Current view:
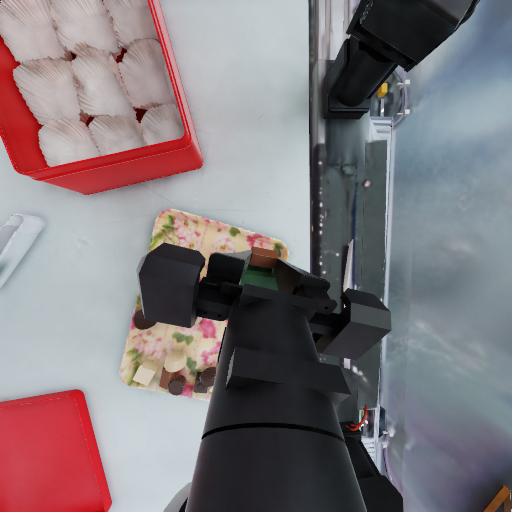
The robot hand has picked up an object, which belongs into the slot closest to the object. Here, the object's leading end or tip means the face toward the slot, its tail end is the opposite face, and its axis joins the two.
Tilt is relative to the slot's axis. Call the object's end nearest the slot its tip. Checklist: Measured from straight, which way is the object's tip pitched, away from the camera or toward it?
The tip is pitched 9° away from the camera.

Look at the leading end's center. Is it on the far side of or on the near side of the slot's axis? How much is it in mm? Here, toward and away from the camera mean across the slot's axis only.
Can't tell exactly from this view: probably between 10.0 mm to the near side and 2.0 mm to the far side. A closer look or another angle would help.

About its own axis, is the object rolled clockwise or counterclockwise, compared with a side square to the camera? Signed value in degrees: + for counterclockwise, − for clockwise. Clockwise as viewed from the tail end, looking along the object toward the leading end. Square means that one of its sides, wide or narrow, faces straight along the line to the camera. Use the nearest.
16

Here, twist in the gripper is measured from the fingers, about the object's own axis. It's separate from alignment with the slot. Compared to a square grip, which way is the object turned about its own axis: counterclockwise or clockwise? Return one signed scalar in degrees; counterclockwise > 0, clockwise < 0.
6

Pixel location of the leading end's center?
(260, 264)

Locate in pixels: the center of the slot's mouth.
(260, 268)

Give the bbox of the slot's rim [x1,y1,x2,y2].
[246, 264, 272, 272]

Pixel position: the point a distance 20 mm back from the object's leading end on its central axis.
(265, 252)

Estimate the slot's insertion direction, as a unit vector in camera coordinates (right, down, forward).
[-0.13, 0.89, 0.44]

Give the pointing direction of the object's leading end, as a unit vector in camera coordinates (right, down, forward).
[-0.26, 0.77, 0.58]

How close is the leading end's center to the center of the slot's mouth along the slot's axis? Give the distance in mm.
6.9 mm

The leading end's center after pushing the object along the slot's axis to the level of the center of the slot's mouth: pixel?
(259, 268)
